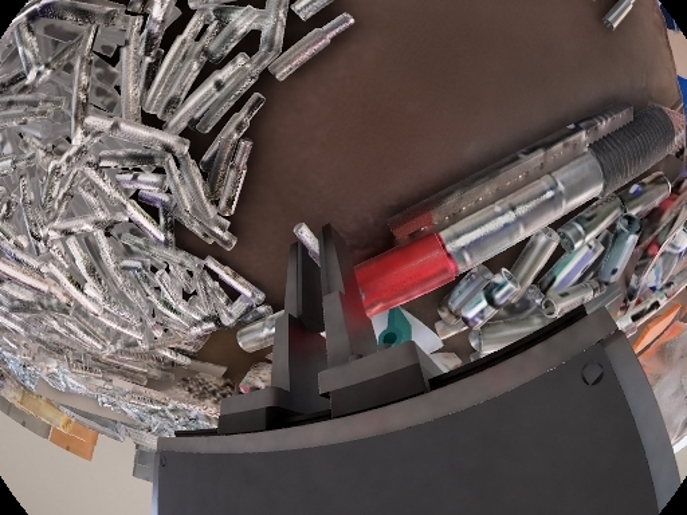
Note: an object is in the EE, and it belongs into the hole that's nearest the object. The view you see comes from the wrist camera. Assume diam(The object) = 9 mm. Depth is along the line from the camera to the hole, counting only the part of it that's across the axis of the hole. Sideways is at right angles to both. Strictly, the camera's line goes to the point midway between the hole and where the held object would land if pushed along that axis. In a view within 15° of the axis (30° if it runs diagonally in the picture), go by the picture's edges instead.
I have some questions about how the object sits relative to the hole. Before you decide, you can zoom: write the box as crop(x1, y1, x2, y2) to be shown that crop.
crop(300, 240, 440, 380)
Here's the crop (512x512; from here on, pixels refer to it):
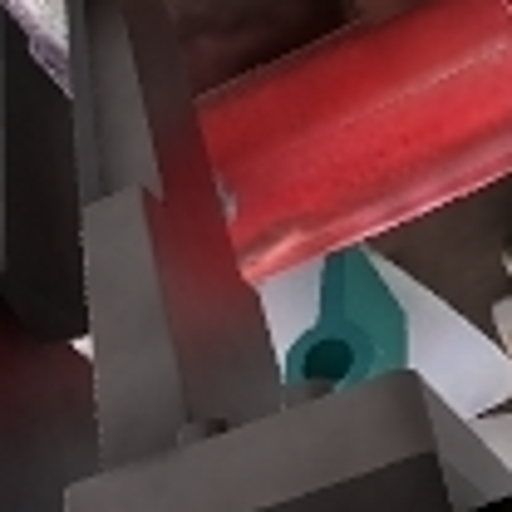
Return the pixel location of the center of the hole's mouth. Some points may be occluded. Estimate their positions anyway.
(327, 362)
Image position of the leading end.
(211, 213)
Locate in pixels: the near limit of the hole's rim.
(342, 379)
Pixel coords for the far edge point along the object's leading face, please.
(198, 198)
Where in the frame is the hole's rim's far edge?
(312, 345)
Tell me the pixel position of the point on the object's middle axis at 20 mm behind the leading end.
(143, 133)
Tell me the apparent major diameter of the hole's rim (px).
55
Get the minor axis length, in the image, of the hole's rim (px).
44
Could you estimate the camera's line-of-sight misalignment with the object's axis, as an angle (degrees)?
46
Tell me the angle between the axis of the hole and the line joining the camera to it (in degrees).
35
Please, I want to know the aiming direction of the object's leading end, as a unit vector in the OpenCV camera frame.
[0.50, 0.64, 0.58]
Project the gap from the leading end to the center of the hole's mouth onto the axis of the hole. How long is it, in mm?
47 mm
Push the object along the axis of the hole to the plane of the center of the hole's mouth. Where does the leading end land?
(327, 351)
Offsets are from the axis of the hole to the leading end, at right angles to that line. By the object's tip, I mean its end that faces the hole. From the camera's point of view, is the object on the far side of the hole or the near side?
The far side
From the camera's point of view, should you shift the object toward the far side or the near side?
The near side
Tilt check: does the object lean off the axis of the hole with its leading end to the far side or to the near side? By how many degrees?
1° to the near side
